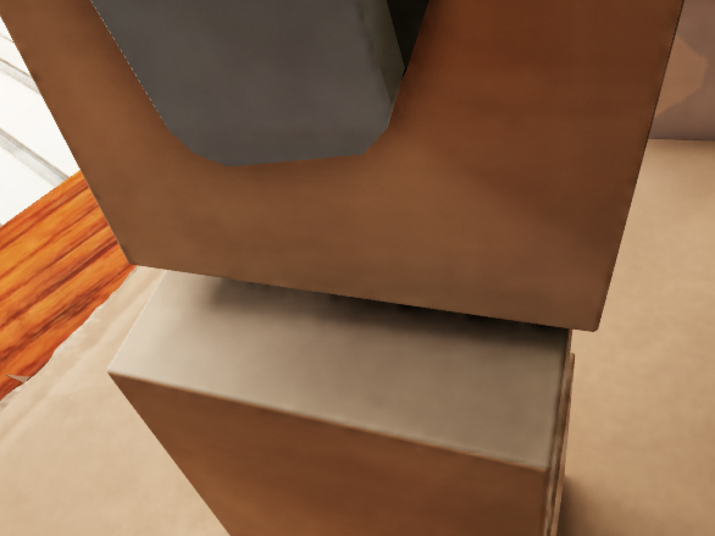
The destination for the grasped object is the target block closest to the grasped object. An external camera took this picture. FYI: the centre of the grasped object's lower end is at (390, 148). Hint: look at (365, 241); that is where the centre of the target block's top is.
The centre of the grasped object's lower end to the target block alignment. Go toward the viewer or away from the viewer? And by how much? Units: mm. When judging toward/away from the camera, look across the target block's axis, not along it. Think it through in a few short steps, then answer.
Leading end at (390, 148), target block at (365, 241)
Gap along the axis ≈ 6.6 mm
Pushed straight on, it lands at (395, 181)
Its miss has a component of 53.6 px away from the viewer
Scale that way ≈ 4.54 px/mm
Offset = 53.6 / 4.54 = 11.8 mm
=> Toward, 11.8 mm
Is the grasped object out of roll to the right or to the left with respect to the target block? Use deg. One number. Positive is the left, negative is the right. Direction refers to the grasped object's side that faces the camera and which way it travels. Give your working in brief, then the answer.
Across its leading end, its midline runs from (207, 134) to (606, 166)
Matched to the target block, that would run from (210, 129) to (605, 172)
So it's rolled about 2° to the right
=> -2
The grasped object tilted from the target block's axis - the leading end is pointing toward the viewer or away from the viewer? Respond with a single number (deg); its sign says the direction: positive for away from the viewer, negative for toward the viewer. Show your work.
Leading end at (390, 148)
10 mm back along its center line: (385, 93)
If it were straight, that would be at (381, 93)
The difference has a component of 0.6 px toward the viewer
At about 4.13 px/mm, that's 0.6 / 4.13 = 0.1 mm
Its top leans asin(0.1 / 10) = 1° that way, so its leading end points away from the viewer
=> 1
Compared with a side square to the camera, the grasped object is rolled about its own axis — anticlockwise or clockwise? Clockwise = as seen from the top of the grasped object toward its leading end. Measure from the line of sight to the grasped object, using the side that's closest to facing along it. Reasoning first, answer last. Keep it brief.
Across its leading end, its midline runs from (207, 134) to (606, 166)
Square to the camera, that would run from (194, 168) to (599, 128)
So it's rolled about 16° clockwise
=> Clockwise
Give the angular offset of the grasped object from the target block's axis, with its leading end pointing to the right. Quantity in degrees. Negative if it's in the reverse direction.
-3
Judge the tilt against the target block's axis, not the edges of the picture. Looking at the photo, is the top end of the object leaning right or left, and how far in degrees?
Right, 3°
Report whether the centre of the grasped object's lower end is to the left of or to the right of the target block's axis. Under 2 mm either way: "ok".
Right
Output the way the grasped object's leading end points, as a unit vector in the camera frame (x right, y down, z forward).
[0.14, 0.66, 0.74]
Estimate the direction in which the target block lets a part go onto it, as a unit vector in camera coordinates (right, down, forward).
[0.20, 0.66, 0.72]
